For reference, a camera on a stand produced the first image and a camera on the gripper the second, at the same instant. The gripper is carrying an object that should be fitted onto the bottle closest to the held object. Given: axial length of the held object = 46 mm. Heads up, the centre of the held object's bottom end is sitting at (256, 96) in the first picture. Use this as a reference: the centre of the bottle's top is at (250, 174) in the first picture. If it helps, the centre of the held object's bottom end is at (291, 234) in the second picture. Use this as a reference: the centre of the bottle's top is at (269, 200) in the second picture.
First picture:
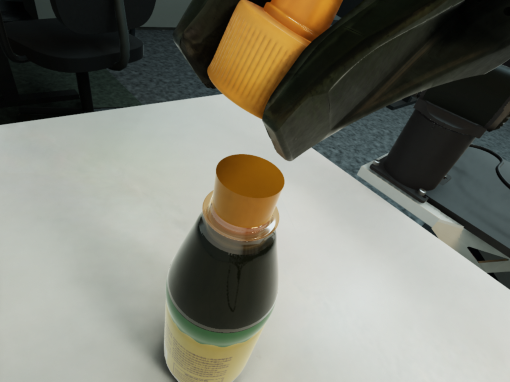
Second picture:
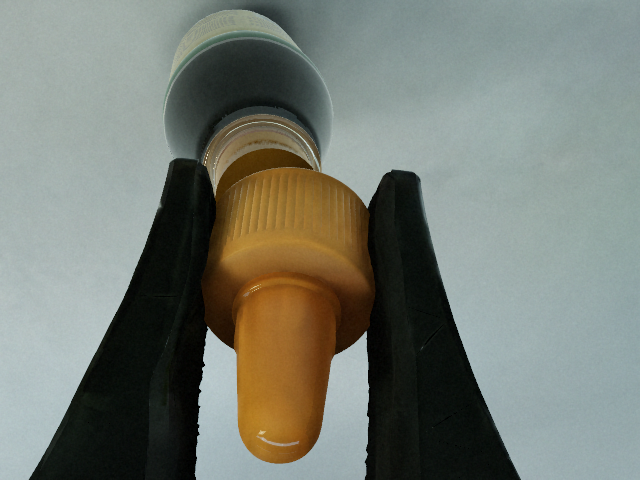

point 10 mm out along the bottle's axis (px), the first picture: (256, 151)
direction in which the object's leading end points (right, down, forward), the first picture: [-0.47, 0.71, 0.52]
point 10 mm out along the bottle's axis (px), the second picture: (274, 217)
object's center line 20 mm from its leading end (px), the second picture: (287, 311)
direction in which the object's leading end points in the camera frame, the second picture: [0.01, -0.64, 0.77]
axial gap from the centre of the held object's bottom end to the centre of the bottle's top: 30.2 mm
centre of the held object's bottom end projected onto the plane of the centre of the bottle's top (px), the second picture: (275, 179)
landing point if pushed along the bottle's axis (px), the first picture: (238, 176)
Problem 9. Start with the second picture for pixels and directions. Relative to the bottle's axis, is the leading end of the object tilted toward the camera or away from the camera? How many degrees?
12° toward
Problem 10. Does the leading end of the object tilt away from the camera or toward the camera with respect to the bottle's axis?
toward
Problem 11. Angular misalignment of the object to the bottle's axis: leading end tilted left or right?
right
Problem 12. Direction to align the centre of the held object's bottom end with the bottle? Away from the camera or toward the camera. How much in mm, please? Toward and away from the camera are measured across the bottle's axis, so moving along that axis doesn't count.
4.6 mm away
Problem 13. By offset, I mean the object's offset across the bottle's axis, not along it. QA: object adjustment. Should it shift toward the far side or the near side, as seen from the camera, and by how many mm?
Far side, 4.6 mm
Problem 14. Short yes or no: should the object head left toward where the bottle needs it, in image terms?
Yes
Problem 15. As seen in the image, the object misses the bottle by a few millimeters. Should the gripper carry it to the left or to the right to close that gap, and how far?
To the left, 2.6 mm
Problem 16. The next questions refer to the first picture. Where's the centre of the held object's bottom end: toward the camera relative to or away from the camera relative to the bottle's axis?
toward
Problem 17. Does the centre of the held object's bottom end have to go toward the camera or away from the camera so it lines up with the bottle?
away
